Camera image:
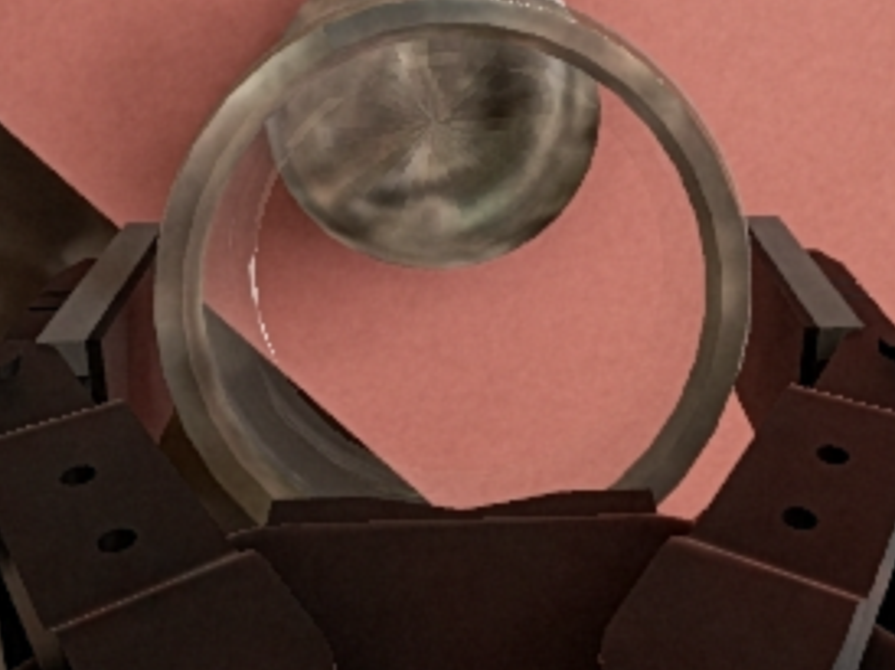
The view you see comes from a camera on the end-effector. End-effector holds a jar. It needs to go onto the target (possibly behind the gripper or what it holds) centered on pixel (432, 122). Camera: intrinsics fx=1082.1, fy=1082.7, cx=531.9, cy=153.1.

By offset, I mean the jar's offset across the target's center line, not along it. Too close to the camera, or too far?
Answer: Too far.

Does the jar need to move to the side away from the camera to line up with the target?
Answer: No

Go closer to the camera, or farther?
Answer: Closer.

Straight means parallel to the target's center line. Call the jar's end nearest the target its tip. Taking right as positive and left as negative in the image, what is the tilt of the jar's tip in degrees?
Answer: 2°

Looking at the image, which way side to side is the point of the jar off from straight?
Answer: Right

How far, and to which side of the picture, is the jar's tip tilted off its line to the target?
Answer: 2° to the right

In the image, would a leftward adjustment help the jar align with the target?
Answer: Yes

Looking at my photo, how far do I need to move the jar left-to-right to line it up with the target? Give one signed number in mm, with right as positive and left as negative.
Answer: -7 mm

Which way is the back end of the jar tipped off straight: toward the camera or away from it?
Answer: The back end is tipped toward the camera.
